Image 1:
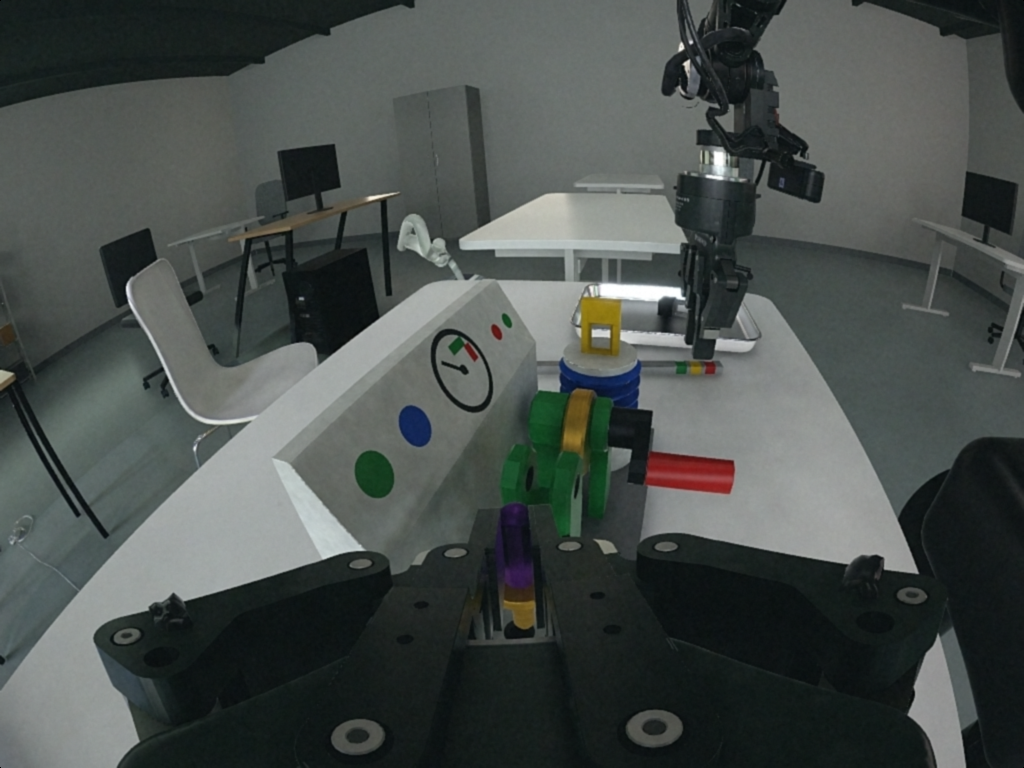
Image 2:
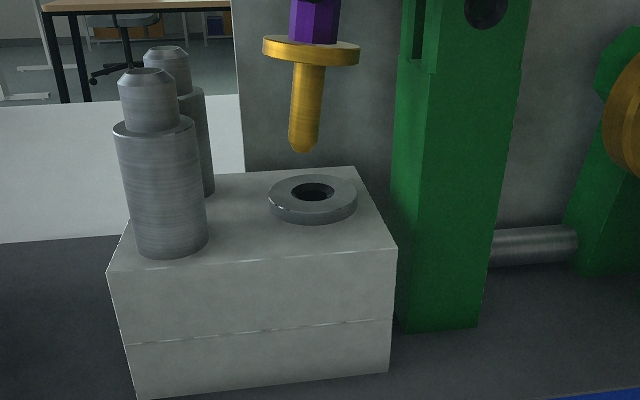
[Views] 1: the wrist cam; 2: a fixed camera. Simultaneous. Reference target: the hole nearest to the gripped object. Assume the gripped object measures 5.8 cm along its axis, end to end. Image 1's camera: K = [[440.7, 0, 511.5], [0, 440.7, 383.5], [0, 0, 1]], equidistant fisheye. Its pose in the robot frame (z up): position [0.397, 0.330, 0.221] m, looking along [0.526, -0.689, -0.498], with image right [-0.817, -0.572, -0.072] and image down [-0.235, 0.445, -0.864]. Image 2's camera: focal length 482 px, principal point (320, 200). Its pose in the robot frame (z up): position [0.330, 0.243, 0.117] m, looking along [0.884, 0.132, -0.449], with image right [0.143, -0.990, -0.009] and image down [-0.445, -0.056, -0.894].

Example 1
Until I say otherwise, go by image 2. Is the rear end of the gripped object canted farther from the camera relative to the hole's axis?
yes
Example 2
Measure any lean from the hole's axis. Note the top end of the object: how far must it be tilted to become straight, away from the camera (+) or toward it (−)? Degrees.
-3°
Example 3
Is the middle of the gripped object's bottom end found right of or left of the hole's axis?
left
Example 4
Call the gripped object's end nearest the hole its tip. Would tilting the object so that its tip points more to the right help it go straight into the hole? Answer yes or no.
yes
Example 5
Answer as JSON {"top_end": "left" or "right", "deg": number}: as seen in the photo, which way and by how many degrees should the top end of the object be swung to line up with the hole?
{"top_end": "left", "deg": 7}
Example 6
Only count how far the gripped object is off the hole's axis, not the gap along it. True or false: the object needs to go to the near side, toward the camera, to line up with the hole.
False
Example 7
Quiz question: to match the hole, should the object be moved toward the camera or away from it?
Away from it
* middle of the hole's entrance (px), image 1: (519, 632)
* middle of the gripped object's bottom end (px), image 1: (525, 624)
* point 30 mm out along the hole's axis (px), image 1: (514, 593)
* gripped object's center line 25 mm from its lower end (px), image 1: (520, 581)
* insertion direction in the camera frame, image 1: [0.07, 0.86, 0.50]
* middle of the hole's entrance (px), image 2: (312, 191)
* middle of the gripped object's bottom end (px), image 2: (301, 150)
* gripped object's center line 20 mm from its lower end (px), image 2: (309, 74)
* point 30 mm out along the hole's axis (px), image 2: (311, 88)
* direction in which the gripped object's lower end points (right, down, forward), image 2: [-0.11, 0.91, 0.39]
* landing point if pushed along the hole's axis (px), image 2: (303, 198)
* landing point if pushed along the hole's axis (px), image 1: (526, 641)
